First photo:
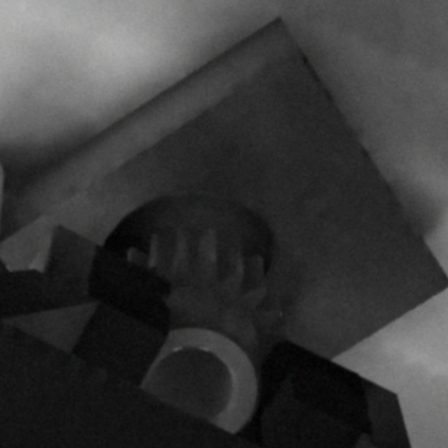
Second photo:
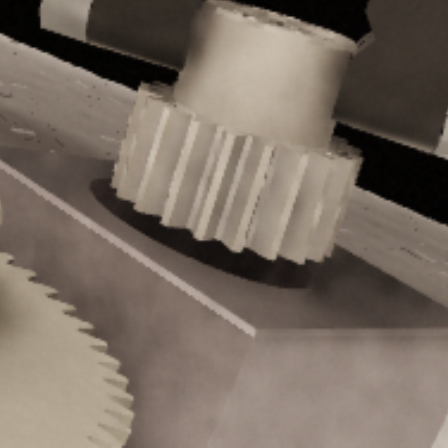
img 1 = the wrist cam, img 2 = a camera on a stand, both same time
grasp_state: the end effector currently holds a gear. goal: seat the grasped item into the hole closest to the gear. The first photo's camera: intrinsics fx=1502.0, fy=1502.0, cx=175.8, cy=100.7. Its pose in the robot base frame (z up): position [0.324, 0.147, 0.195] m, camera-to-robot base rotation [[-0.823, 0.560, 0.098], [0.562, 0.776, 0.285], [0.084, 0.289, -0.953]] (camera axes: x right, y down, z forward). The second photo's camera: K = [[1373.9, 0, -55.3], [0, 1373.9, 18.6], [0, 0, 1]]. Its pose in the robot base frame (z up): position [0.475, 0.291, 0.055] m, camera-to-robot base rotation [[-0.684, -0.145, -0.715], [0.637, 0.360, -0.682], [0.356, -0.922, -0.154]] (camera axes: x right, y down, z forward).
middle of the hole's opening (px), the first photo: (190, 282)
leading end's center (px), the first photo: (191, 312)
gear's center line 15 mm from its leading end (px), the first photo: (191, 366)
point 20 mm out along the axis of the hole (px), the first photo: (206, 353)
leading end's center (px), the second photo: (219, 216)
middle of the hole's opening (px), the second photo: (200, 230)
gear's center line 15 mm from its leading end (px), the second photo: (263, 74)
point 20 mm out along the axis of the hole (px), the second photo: (276, 51)
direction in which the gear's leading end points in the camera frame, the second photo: [-0.26, 0.95, 0.16]
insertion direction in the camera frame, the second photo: [-0.36, 0.92, 0.15]
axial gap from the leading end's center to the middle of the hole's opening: 2.8 mm
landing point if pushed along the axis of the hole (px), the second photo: (208, 240)
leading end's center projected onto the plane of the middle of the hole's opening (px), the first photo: (189, 303)
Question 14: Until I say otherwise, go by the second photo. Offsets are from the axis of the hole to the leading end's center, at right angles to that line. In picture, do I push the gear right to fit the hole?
No
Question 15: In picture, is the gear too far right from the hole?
Yes
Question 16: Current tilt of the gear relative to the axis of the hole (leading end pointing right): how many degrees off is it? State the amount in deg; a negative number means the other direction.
+5
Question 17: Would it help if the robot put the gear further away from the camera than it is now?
Yes
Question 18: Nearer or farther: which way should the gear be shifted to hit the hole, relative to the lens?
Farther
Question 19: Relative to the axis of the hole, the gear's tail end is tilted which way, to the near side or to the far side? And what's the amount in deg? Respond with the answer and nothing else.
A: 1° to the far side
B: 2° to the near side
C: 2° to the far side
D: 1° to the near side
B
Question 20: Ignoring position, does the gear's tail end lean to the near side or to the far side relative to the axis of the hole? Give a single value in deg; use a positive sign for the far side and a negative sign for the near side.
-2
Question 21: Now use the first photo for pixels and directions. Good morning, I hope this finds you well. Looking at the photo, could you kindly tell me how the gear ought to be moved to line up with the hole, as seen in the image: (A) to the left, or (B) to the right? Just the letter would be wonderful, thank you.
B
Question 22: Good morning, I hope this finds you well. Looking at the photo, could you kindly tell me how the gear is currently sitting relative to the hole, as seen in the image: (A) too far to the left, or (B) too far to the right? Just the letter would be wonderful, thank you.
A
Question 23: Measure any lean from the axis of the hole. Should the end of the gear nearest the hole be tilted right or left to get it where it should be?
left
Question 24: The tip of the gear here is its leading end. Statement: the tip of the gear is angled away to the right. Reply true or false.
true
